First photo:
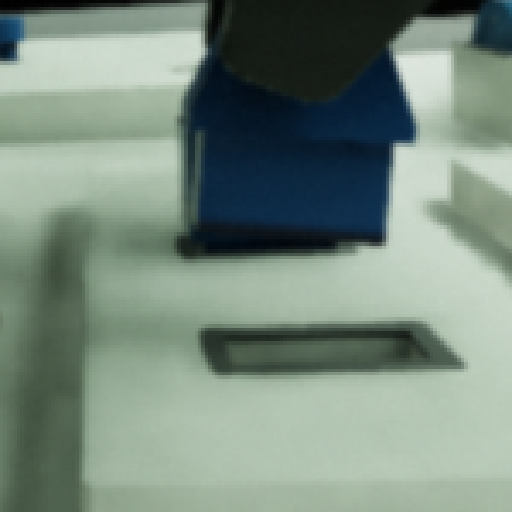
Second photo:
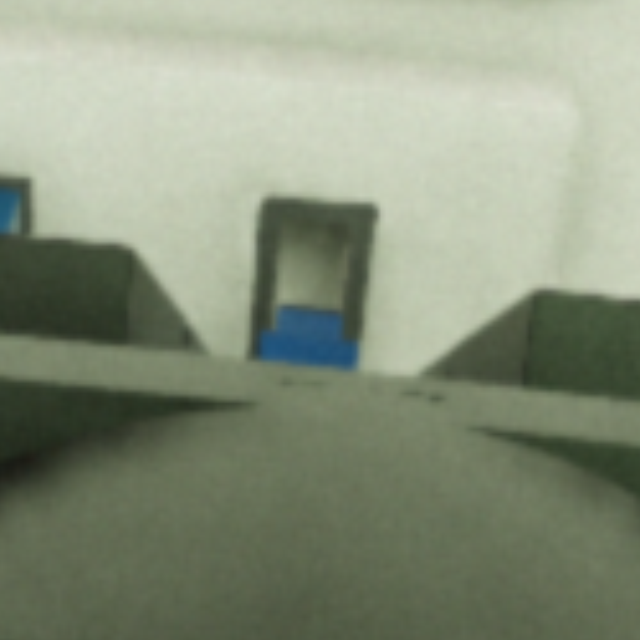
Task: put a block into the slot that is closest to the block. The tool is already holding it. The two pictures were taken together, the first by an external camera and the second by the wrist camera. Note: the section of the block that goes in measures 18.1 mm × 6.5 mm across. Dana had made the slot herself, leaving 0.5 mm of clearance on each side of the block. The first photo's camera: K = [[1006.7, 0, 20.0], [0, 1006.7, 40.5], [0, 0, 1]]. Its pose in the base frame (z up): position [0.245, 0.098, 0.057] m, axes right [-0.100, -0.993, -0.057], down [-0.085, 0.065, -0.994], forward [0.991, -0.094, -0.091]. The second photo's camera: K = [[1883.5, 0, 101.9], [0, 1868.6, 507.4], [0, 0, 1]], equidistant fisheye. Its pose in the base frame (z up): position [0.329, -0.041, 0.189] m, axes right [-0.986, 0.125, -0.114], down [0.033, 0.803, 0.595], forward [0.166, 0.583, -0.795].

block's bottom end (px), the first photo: [284, 230]
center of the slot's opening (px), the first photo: [322, 346]
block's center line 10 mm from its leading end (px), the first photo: [291, 132]
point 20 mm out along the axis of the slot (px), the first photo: [316, 152]
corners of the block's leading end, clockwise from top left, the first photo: [190, 215], [367, 228], [385, 246], [196, 232]
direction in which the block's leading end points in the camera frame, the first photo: [-0.05, 0.99, 0.09]
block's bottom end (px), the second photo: [300, 386]
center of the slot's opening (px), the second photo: [308, 299]
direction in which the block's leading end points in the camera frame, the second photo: [0.12, -0.50, 0.86]
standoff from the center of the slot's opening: 12.1 mm
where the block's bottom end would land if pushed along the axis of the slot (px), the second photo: [303, 326]
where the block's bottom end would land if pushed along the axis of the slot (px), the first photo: [287, 346]
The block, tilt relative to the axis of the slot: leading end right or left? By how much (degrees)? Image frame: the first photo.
left, 6.1°
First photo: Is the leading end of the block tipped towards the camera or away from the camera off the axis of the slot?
towards
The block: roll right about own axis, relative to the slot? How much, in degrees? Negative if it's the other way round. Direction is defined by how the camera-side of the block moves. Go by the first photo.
-0.7
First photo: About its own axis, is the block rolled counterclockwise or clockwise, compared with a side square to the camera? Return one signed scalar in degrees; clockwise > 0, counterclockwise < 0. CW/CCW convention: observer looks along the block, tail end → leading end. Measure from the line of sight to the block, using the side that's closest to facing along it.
-11.1
